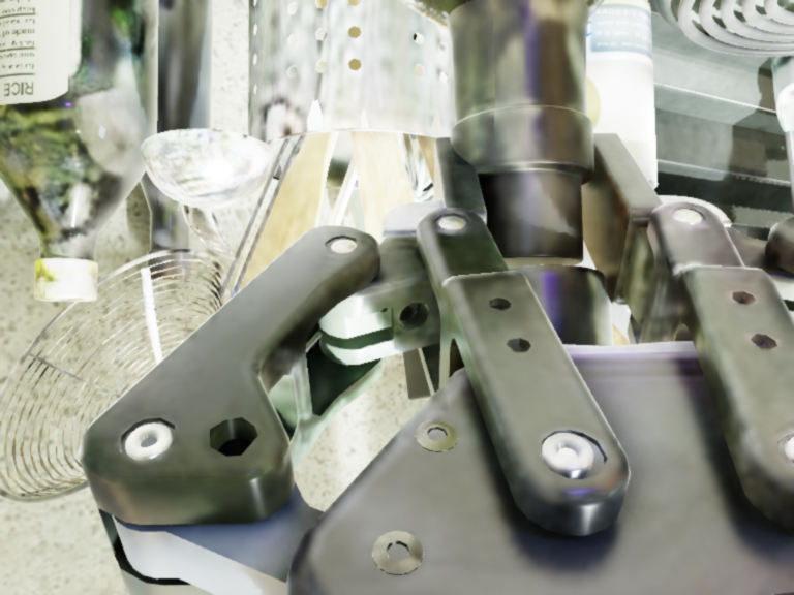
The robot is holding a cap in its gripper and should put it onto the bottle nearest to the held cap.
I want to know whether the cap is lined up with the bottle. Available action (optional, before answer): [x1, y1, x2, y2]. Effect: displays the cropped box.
[400, 140, 680, 420]
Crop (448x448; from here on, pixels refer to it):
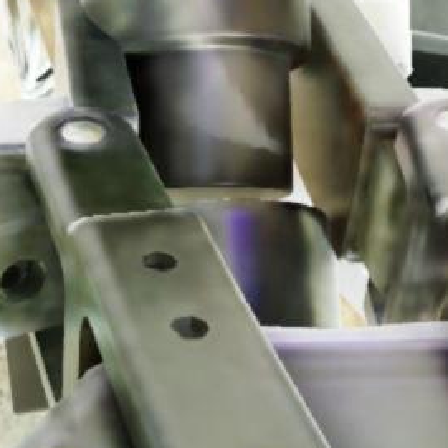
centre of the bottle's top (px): (198, 198)
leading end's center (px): (214, 224)
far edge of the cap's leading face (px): (214, 246)
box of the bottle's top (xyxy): [106, 185, 293, 209]
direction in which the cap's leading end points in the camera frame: [-0.02, -0.98, 0.20]
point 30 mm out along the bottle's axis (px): (204, 426)
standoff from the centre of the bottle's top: 3.5 mm
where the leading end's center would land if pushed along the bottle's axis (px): (213, 198)

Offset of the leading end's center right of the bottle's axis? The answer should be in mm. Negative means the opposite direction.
2.0

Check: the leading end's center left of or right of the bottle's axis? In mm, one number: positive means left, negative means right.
-2.0

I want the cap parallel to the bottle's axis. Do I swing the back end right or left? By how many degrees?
1.7° left

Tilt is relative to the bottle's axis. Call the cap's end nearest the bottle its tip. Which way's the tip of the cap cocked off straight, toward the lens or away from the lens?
Away
